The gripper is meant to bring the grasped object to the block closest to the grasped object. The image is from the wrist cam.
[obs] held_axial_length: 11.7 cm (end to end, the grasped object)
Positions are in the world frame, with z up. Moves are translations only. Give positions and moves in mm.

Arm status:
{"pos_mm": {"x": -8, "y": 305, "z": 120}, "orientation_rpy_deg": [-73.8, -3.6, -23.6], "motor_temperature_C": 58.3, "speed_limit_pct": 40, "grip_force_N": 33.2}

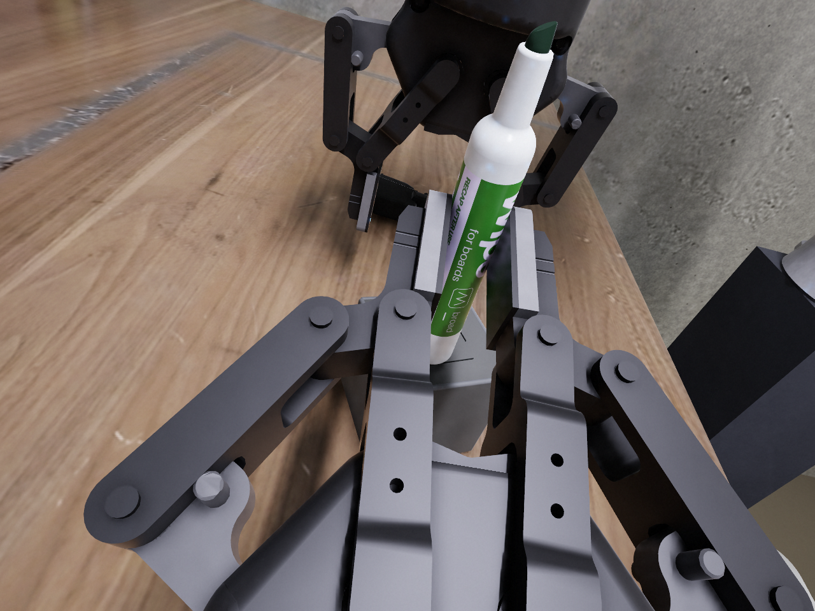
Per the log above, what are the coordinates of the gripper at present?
{"x": -8, "y": 305, "z": 120}
